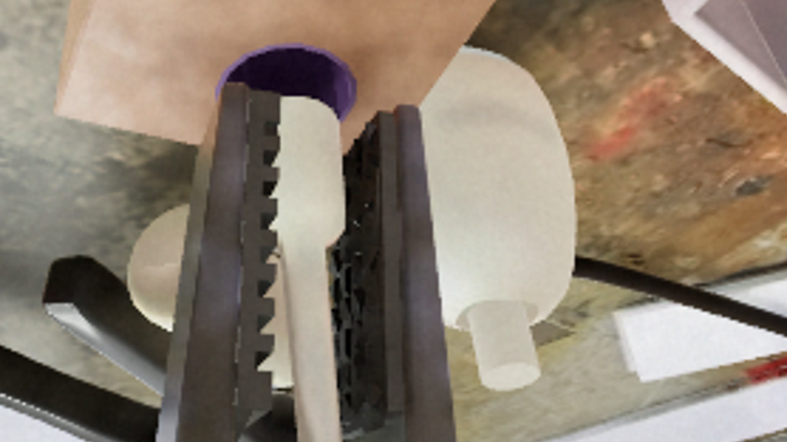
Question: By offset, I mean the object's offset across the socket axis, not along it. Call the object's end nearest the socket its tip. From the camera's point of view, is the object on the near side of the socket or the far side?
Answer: The far side.
